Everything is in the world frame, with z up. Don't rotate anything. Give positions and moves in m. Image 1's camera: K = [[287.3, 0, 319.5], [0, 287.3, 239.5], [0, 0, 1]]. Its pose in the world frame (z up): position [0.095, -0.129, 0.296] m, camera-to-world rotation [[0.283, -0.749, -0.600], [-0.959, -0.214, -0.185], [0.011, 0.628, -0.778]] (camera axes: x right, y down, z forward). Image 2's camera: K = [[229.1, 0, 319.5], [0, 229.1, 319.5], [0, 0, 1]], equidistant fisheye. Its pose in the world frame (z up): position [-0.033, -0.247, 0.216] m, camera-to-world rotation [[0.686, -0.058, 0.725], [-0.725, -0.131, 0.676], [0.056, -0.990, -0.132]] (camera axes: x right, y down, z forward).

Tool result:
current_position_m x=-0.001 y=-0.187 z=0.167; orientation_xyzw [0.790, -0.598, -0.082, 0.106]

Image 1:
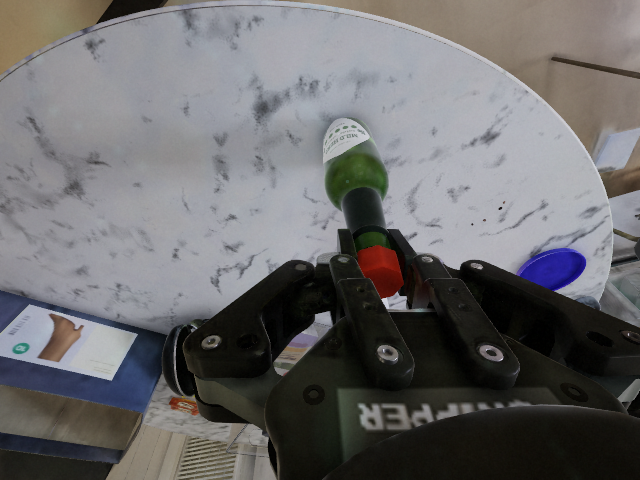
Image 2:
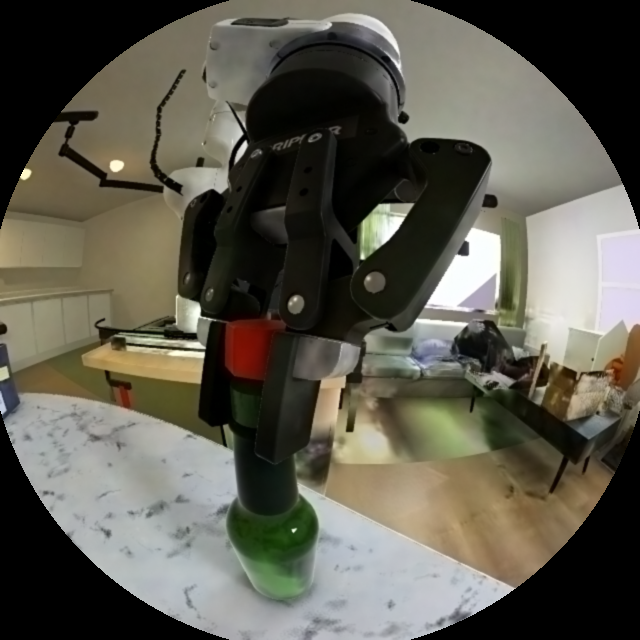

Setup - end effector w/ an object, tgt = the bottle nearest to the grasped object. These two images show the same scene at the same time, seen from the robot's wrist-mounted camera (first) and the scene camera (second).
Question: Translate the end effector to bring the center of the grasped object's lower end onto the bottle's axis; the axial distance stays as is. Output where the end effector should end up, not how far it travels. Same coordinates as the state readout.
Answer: x=-0.003 y=-0.188 z=0.167
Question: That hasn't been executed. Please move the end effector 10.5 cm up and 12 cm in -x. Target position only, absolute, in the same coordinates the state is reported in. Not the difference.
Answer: x=-0.121 y=-0.187 z=0.272
